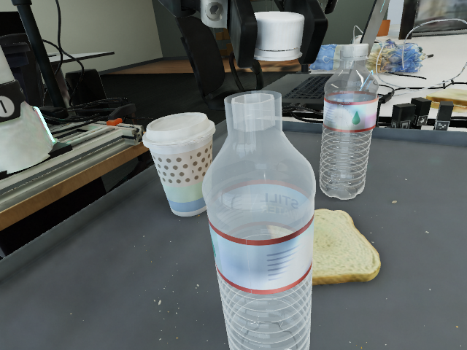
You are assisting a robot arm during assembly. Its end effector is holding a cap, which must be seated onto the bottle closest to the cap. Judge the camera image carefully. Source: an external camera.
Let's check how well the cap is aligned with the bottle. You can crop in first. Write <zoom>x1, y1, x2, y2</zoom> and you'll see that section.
<zoom>200, 0, 340, 140</zoom>
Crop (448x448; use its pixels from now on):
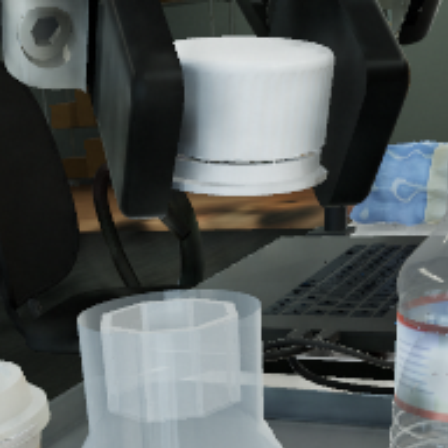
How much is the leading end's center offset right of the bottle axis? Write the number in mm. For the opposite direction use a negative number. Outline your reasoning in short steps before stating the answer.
Leading end at (233, 173), bottle at (168, 314)
Gap along the axis ≈ 17.8 mm
Pushed straight on, it lands at (236, 295)
Its miss has a component of 69.2 px right
Scale that way ≈ 6.57 px/mm
Offset = 69.2 / 6.57 = 10.5 mm
=> 10.5
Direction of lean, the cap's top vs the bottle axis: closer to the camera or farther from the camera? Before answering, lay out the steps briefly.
If it were straight, the cap would be seen about 84° from end-on
It's seen about 77° from end-on
Its top leans 84 - 77 = 7° closer to the camera, so its leading end points farther from the camera
=> Closer
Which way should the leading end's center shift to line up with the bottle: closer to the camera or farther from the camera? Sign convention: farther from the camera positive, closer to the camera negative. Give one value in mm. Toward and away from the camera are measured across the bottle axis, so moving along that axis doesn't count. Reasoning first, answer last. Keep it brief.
Leading end at (233, 173), bottle at (168, 314)
Gap along the axis ≈ 17.8 mm
Pushed straight on, it lands at (236, 295)
Its miss has a component of 13.6 px farther from the camera
Scale that way ≈ 1.52 px/mm
Offset = 13.6 / 1.52 = 8.9 mm
=> -8.9
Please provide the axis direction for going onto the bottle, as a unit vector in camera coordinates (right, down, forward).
[0.09, 0.88, 0.46]
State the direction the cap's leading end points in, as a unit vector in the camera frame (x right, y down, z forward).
[0.01, 0.81, 0.59]
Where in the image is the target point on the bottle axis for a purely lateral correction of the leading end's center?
(160, 187)
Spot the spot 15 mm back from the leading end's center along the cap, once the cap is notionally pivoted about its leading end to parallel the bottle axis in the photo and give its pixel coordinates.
(229, 59)
